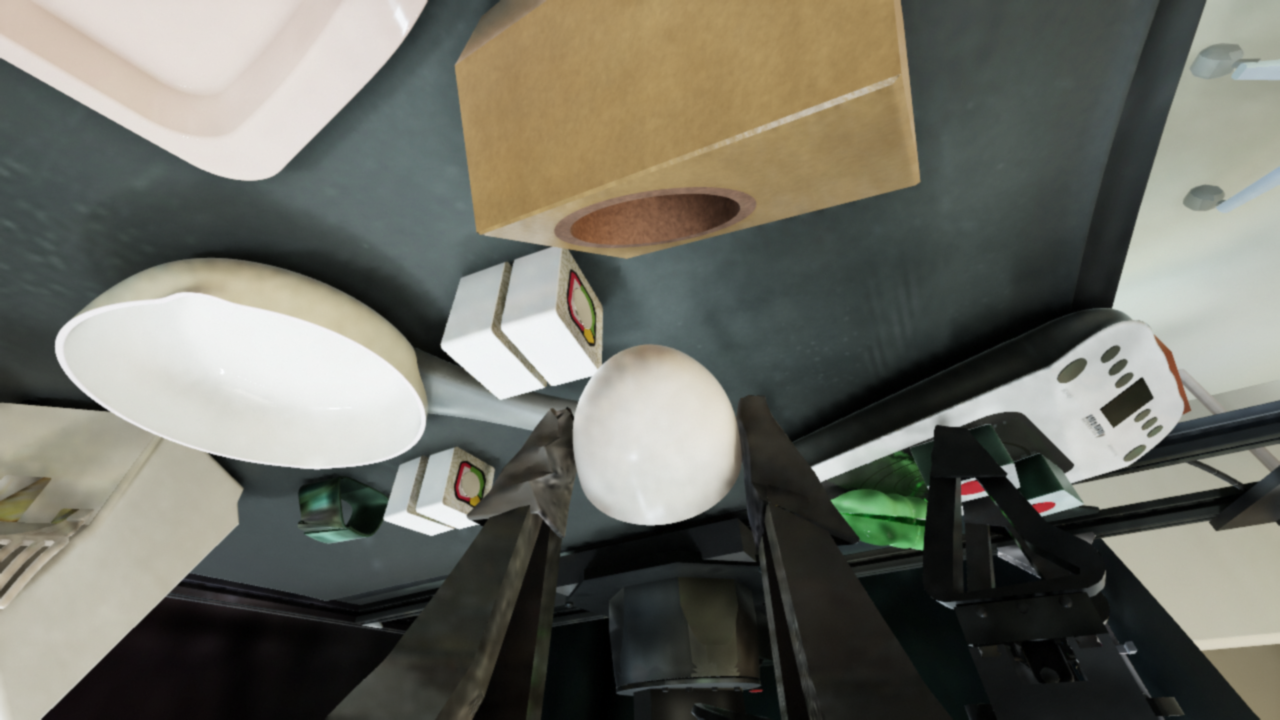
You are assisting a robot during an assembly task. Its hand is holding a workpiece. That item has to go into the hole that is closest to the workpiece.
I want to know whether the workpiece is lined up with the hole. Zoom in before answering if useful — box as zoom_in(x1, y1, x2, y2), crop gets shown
zoom_in(310, 10, 850, 550)
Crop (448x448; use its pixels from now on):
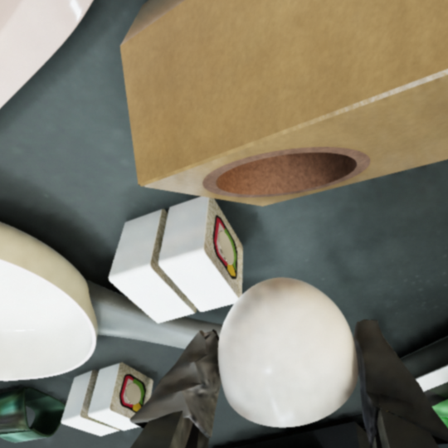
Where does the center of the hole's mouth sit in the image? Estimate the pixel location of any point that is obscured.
(285, 177)
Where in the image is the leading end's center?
(274, 286)
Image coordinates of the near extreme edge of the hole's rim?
(285, 154)
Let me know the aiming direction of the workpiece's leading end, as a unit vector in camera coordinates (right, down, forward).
[-0.15, -0.83, -0.53]
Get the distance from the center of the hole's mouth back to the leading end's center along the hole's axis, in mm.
29 mm
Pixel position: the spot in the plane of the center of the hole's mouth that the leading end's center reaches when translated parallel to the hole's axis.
(259, 169)
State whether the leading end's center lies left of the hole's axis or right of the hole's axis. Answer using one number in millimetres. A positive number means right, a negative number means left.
-7
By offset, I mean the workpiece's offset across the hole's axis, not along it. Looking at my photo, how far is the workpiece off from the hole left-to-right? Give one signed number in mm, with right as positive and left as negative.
-7 mm
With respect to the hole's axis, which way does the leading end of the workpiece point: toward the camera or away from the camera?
toward
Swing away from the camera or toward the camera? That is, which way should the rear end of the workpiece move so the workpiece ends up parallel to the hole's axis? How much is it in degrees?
toward, 31 degrees
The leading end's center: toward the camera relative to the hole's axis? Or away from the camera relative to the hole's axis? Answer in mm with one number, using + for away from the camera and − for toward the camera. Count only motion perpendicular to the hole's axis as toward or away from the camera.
-11
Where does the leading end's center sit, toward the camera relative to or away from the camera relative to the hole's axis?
toward
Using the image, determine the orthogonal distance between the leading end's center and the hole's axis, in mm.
12 mm
